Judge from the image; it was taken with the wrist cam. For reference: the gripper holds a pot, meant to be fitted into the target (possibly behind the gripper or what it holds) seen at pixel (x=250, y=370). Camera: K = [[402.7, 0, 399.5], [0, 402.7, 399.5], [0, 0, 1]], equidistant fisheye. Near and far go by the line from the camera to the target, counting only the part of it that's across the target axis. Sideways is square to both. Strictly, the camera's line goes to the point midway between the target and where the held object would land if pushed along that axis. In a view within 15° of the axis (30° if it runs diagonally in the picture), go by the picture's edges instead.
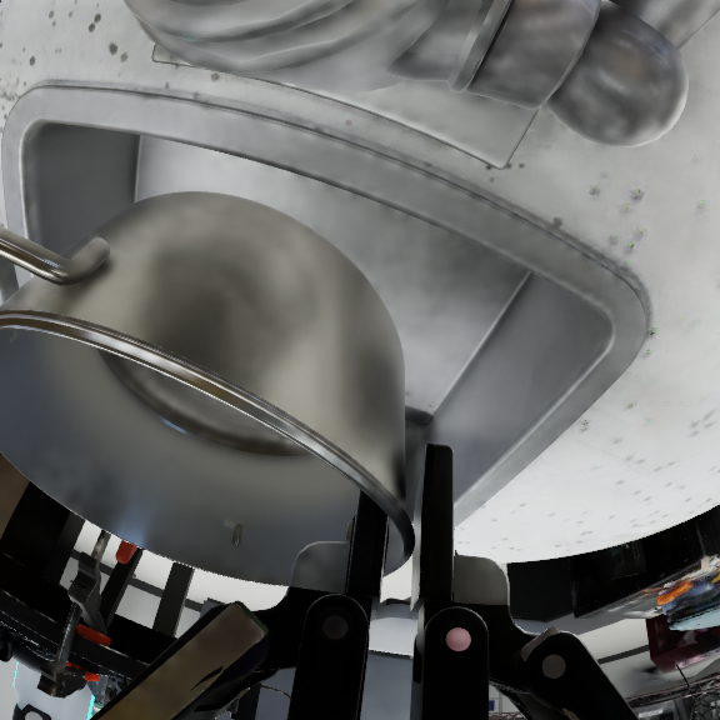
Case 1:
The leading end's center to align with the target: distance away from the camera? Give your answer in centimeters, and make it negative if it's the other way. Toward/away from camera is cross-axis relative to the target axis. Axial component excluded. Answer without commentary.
1.69
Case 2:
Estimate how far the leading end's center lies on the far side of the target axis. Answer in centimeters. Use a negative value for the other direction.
-1.69
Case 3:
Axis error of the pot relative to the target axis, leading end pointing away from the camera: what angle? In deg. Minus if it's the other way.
-4
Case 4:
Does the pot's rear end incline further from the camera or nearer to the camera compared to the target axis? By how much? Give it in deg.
4° further
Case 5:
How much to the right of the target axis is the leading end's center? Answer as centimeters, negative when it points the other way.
-1.06
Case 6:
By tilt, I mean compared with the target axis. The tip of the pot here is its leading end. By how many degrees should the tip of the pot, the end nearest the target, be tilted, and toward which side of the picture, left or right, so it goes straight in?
3° to the right
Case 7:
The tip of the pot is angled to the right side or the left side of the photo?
It is angled to the left side.
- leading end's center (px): (232,344)
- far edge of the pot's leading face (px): (199,414)
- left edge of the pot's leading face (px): (105,277)
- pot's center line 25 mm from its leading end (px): (204,401)
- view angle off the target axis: 48°
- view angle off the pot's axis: 50°
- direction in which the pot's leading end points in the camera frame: [0.08, -0.77, 0.64]
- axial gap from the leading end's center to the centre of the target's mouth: 0.93 cm
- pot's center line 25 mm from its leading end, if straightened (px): (202,397)
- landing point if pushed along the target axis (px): (241,328)
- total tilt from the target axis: 5°
